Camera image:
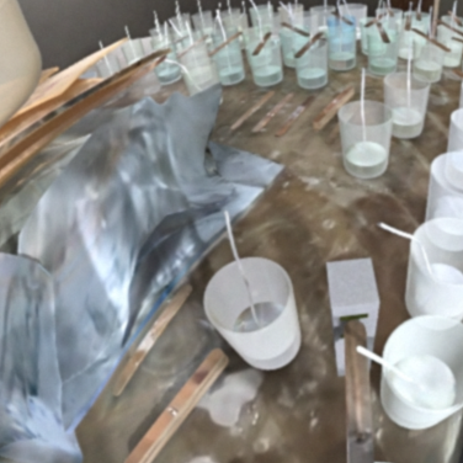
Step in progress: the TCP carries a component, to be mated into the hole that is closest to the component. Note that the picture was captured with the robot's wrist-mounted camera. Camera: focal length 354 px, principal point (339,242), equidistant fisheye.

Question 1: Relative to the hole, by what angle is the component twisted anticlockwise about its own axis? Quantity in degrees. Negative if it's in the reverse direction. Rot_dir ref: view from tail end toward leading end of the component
-8

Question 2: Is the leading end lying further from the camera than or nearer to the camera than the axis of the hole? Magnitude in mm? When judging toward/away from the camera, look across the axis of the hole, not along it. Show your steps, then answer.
Leading end at (354,320), hole at (354,317)
Gap along the axis ≈ 0.7 mm
Pushed straight in, it lands at (354,319)
Its miss has a component of 2.3 px further from the camera
Scale that way ≈ 0.91 px/mm
Offset = 2.3 / 0.91 = 2.5 mm
So: 2.5 mm further

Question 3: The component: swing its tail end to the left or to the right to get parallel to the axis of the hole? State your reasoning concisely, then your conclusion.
Leading end at (354,320)
50 mm back along its center line: (358,417)
If it were straight, that would be at (368,417)
The difference has a component of 9.7 px to the left
At about 2.28 px/mm, that's 9.7 / 2.28 = 4.3 mm
Its tail end leans asin(4.3 / 50) = 5° that way, so its leading end points to the right
So: Right

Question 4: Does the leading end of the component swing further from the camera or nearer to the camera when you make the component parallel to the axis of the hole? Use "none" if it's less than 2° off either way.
Nearer

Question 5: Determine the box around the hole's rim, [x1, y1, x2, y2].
[340, 313, 367, 320]

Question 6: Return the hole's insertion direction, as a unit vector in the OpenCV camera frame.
[-0.11, -0.76, 0.64]

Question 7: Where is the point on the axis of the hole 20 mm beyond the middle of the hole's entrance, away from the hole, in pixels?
(359,353)

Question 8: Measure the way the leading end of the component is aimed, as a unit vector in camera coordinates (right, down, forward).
[-0.02, -0.73, 0.68]
